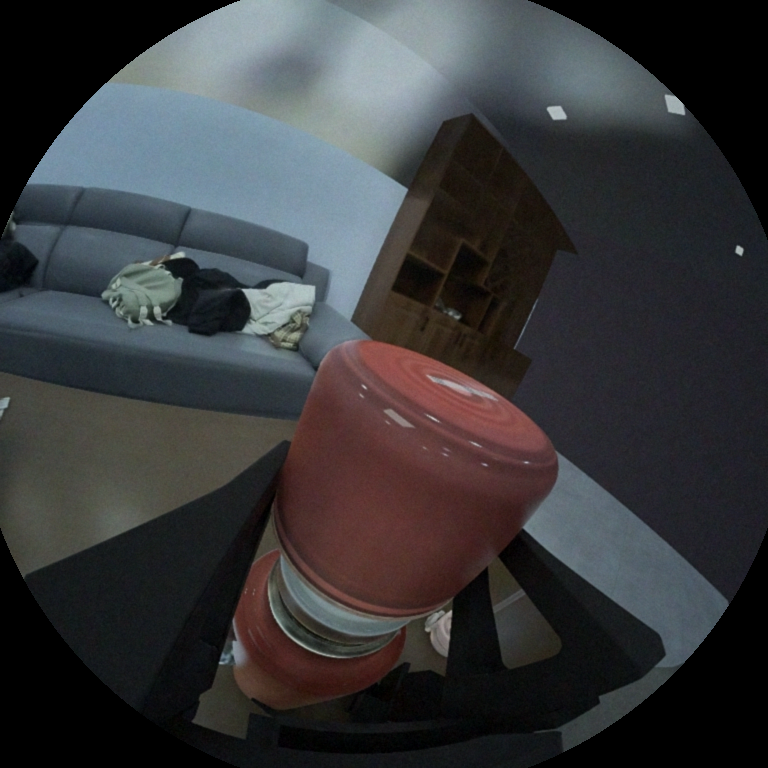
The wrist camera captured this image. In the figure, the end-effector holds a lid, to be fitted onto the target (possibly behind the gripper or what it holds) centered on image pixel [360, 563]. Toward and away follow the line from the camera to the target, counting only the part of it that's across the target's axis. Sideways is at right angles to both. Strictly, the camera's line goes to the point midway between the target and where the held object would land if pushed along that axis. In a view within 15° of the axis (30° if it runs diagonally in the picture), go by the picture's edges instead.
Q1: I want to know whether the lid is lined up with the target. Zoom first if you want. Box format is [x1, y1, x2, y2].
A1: [200, 330, 560, 690]
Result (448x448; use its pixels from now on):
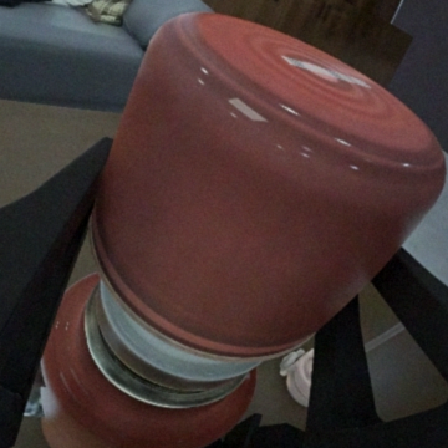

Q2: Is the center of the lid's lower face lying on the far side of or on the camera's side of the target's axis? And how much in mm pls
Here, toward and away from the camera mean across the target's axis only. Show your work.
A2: Lower end at (219, 244), target at (199, 290)
Gap along the axis ≈ 15.5 mm
Pushed straight on, it lands at (198, 277)
Its miss has a component of 10.5 px away from the camera
Scale that way ≈ 2.77 px/mm
Offset = 10.5 / 2.77 = 3.8 mm
So: far side, 3.8 mm

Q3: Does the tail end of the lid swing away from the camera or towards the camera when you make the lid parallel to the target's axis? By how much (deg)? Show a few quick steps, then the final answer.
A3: If it were straight, the lid would be seen about 46° from end-on
It's seen about 46° from end-on
Its tail end leans 46 - 46 = 0°
So: 0°

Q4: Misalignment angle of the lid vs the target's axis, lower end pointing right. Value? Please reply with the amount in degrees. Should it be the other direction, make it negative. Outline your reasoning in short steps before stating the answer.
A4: Lower end at (219, 244)
30 mm back along its center line: (275, 152)
If it were straight, that would be at (275, 152)
The difference has a component of 0.4 px right
At about 4.87 px/mm, that's 0.4 / 4.87 = 0.1 mm
Its tail end leans asin(0.1 / 30) = 0° that way
So: 0

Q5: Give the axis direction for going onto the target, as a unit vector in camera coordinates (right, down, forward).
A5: [-0.39, 0.87, 0.30]

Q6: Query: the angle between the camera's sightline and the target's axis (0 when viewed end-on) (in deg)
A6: 38°

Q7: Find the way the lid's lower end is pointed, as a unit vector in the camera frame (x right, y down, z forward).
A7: [-0.39, 0.87, 0.30]
